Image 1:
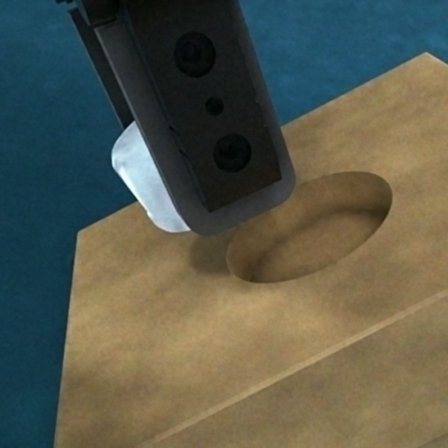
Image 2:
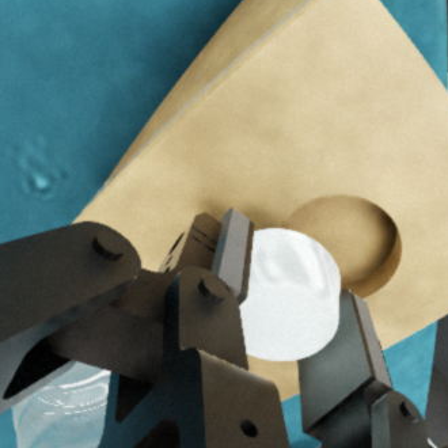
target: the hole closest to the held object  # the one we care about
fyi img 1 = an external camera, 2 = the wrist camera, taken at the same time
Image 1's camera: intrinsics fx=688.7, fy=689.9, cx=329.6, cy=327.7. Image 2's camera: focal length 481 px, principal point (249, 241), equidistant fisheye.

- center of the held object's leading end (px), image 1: (220, 181)
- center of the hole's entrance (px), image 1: (307, 223)
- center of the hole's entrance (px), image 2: (337, 253)

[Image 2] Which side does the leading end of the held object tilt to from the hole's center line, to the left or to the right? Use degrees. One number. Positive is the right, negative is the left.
4

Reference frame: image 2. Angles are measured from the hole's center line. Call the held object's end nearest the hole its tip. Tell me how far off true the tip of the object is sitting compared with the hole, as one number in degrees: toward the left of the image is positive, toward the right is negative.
-4°
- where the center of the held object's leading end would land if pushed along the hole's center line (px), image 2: (282, 251)
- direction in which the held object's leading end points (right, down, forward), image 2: [0.18, -0.57, 0.80]
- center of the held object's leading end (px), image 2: (280, 277)

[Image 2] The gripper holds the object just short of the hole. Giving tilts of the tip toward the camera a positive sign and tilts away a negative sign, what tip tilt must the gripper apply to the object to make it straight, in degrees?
-3°
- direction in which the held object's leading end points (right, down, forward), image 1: [0.46, 0.67, 0.59]
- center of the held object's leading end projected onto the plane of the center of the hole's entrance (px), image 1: (247, 229)
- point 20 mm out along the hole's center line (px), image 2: (340, 296)

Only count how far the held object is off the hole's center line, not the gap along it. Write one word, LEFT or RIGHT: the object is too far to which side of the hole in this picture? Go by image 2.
LEFT

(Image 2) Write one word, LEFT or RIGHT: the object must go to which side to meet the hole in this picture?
RIGHT
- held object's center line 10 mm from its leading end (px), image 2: (275, 302)
